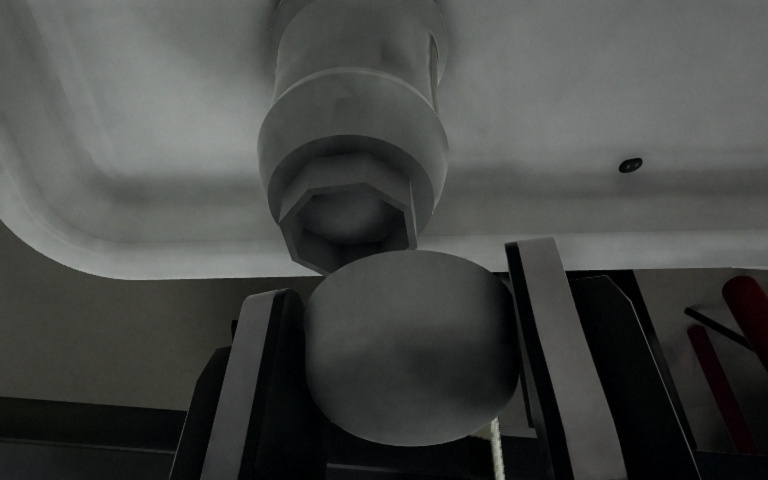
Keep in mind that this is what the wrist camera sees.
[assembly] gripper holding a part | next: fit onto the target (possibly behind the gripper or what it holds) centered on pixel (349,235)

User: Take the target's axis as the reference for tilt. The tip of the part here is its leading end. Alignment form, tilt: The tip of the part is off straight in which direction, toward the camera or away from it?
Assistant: The tip is off straight by 2.2° away from the camera.

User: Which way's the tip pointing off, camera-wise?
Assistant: Away from the camera.

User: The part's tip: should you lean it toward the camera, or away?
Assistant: toward

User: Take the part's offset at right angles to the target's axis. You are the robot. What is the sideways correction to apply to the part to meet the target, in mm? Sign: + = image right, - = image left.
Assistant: -9.9 mm

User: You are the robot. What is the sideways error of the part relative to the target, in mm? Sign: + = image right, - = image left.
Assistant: +9.9 mm

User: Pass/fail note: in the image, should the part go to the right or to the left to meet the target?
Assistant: To the left

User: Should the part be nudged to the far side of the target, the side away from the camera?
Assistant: Yes
